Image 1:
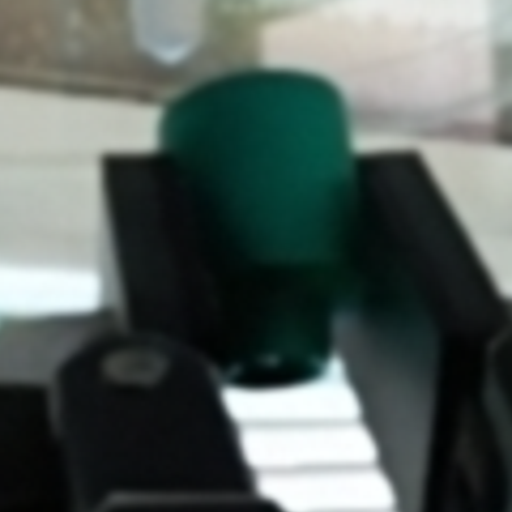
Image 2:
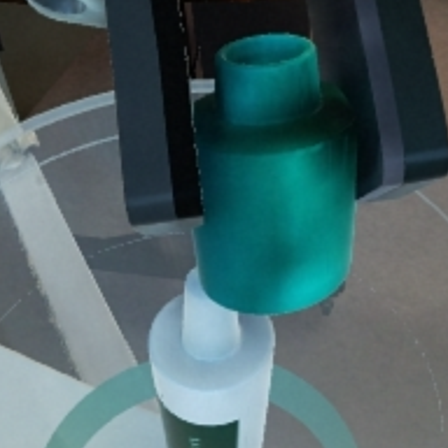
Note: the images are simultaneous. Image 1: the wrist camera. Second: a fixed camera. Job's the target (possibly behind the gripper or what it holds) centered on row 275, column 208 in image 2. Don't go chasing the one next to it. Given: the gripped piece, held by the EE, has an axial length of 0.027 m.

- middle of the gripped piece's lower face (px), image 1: x=249, y=110
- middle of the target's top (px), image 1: x=170, y=56
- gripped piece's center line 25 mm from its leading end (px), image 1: x=273, y=353
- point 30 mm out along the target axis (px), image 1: x=183, y=377
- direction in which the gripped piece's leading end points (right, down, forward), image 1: [-0.02, -0.84, 0.55]
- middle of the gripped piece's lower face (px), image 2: x=275, y=269
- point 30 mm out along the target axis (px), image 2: x=193, y=93
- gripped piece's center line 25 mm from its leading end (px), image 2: x=266, y=70
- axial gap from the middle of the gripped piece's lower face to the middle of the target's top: 0.46 cm
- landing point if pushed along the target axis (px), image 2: x=273, y=290
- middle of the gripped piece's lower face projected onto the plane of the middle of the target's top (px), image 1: x=246, y=63
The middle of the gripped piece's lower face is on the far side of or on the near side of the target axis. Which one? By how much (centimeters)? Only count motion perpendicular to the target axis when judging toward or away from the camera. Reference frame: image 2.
near side, 0.25 cm
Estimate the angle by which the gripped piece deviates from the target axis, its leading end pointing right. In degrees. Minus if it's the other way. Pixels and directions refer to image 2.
2
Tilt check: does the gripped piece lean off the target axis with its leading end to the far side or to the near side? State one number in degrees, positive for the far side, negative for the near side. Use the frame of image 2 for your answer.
-17
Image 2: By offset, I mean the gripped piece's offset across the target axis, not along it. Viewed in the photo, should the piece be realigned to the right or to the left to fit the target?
Left
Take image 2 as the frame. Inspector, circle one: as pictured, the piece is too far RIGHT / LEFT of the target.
Right
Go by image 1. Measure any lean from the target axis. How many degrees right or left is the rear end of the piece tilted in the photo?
2° right.
